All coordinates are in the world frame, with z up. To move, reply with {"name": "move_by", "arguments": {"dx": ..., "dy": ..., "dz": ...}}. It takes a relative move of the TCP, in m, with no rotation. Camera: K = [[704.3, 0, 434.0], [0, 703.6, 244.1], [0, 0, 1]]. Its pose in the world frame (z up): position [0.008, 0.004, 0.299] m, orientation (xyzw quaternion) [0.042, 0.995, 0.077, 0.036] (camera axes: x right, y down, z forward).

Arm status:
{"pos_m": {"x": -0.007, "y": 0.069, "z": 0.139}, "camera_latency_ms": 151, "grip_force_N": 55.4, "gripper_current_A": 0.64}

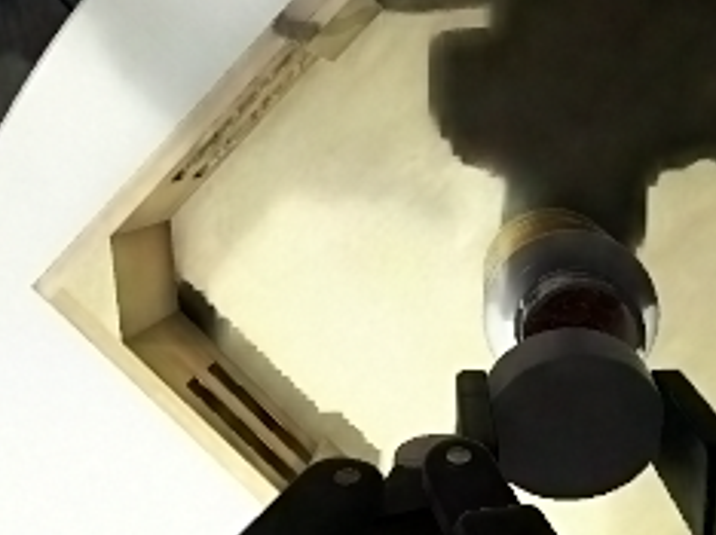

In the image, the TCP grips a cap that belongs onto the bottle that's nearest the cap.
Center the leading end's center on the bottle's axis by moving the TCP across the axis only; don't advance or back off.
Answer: {"name": "move_by", "arguments": {"dx": -0.009, "dy": -0.002, "dz": 0.000}}

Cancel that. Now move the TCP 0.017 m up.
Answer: {"name": "move_by", "arguments": {"dx": 0.000, "dy": 0.000, "dz": 0.017}}

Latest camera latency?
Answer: 151 ms
